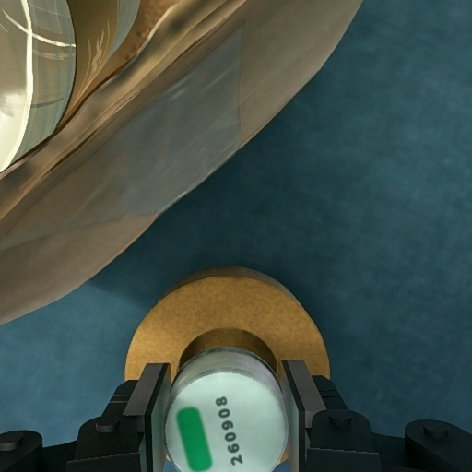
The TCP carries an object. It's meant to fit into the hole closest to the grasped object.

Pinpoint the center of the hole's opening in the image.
[227, 378]
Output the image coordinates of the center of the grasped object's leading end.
[225, 403]
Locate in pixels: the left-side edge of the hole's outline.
[175, 377]
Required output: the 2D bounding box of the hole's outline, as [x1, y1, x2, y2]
[175, 327, 279, 429]
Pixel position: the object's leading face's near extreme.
[227, 346]
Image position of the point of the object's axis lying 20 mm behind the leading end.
[225, 431]
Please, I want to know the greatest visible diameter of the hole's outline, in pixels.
104 px
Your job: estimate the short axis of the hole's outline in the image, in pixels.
102 px
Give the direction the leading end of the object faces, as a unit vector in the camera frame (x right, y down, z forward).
[-0.01, -0.04, 1.00]
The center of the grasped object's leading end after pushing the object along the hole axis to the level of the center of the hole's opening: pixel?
[226, 370]
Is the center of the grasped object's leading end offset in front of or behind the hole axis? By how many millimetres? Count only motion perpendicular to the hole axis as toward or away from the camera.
in front, 3 mm
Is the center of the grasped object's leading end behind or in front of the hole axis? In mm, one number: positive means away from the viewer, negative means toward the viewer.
-3
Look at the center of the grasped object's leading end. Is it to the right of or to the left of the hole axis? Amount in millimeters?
0 mm
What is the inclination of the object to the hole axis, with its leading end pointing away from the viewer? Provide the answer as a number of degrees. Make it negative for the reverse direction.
0.6
